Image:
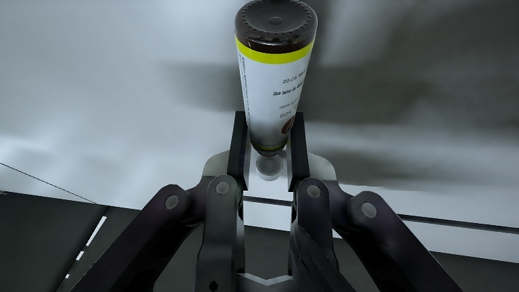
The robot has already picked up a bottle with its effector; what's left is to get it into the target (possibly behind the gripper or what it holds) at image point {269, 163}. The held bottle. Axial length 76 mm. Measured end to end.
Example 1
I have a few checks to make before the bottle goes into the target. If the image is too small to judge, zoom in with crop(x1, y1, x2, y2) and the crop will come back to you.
crop(200, 40, 370, 210)
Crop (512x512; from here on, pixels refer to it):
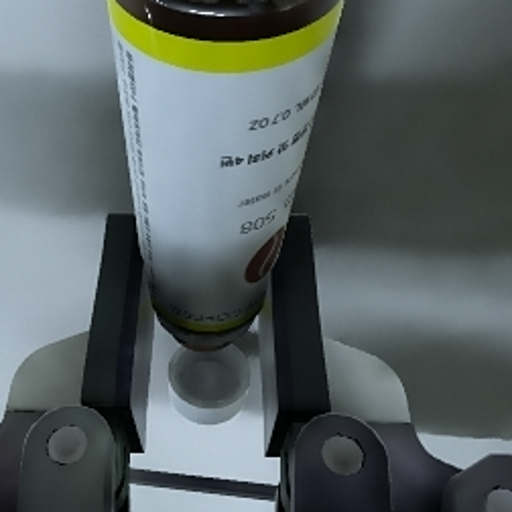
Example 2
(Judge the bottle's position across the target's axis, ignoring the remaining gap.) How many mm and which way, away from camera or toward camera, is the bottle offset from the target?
2 mm toward the camera.
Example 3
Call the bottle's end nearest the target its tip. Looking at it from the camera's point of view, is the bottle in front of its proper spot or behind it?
front
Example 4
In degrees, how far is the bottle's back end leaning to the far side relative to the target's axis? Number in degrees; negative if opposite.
-7
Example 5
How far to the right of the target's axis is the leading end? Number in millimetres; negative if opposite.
-2
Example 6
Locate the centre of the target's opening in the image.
(209, 371)
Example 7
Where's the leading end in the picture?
(204, 318)
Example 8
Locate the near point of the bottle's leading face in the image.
(202, 353)
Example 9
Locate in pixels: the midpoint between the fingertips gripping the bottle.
(207, 248)
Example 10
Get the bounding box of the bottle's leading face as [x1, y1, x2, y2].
[167, 287, 242, 353]
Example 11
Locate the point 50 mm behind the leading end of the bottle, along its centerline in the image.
(215, 141)
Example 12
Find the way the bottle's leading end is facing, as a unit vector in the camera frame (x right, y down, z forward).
[0.01, 0.48, 0.88]
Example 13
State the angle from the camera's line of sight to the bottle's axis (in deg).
29°
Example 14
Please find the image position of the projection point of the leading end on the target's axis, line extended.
(213, 310)
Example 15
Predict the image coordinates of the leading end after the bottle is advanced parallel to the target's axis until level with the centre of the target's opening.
(201, 378)
